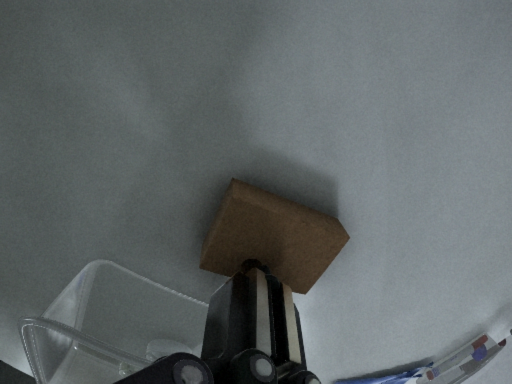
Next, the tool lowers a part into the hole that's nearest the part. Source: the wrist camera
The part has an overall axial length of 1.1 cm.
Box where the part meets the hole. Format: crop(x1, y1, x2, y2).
crop(200, 210, 300, 310)
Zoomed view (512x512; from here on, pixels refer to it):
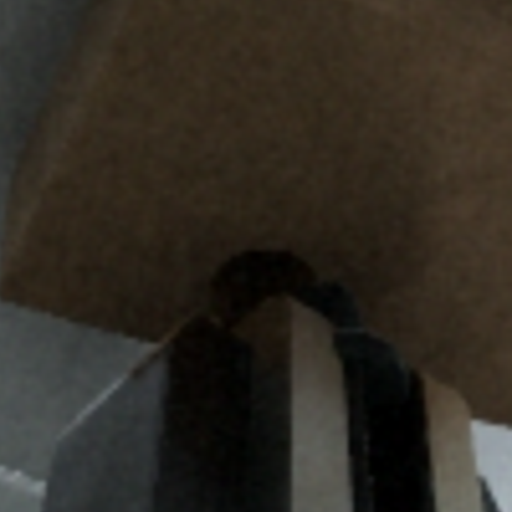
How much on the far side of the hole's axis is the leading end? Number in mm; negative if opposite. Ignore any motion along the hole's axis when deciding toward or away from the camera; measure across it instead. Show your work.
Leading end at (319, 304), hole at (262, 291)
Gap along the axis ≈ 0.6 mm
Pushed straight in, it lands at (318, 299)
Its miss has a component of 15.9 px further from the camera
Scale that way ≈ 9.09 px/mm
Offset = 15.9 / 9.09 = 1.7 mm
Answer: 1.7
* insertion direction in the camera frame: [-0.10, -0.45, 0.89]
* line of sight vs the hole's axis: 44°
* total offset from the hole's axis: 4.6 mm
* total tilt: 1°
